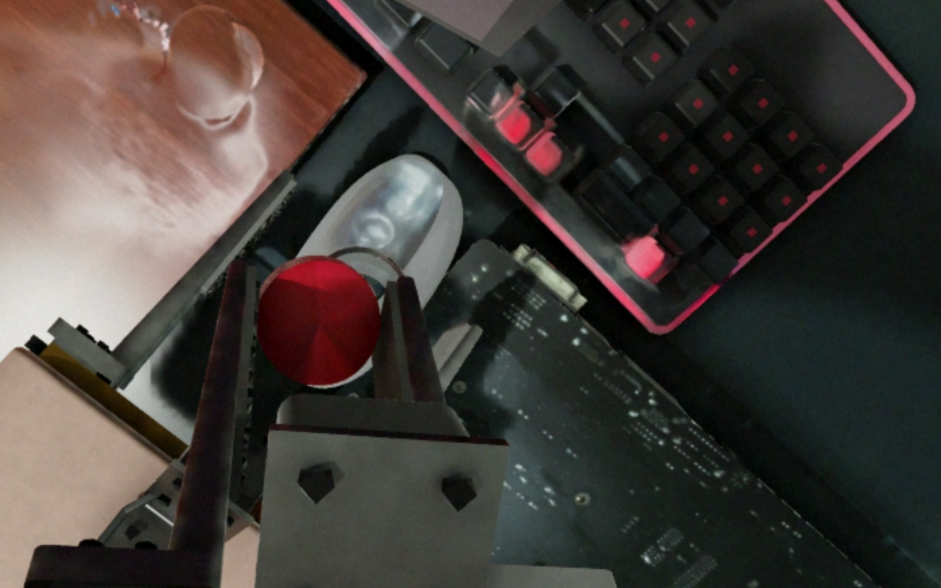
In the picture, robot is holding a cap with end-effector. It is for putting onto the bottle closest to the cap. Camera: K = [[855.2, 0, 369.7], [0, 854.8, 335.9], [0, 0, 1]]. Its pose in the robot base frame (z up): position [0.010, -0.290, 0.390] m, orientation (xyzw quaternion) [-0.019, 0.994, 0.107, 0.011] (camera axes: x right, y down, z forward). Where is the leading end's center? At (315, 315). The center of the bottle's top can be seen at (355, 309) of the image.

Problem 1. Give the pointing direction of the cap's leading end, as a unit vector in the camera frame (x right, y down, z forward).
[-0.12, -0.14, 0.98]

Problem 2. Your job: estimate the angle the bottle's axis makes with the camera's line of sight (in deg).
10.8°

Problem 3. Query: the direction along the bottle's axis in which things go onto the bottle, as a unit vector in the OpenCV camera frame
[0.03, -0.21, 0.98]

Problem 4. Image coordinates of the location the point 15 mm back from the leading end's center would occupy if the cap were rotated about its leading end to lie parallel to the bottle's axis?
(309, 327)

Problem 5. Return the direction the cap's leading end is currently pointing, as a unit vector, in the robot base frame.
[0.15, 0.07, -0.99]

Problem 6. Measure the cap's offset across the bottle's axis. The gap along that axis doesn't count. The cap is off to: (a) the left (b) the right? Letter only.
a

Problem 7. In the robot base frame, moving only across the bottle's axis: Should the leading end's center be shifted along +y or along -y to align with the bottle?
-y

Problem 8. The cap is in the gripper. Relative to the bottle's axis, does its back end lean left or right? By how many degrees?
right, 8.5°

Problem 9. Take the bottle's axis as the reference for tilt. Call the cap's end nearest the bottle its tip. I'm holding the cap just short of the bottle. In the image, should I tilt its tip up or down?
Up

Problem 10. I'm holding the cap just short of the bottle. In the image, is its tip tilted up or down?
Down

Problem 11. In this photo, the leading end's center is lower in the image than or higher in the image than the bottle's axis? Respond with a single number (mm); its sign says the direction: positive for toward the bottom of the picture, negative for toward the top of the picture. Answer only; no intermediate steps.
0.5

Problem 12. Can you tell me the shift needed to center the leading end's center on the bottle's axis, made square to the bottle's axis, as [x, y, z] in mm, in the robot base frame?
[-10.0, -0.9, 0.0]

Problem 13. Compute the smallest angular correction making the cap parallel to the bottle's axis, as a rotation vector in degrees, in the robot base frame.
[-4, 8, 0]

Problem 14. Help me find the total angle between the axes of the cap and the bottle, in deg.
9.4°
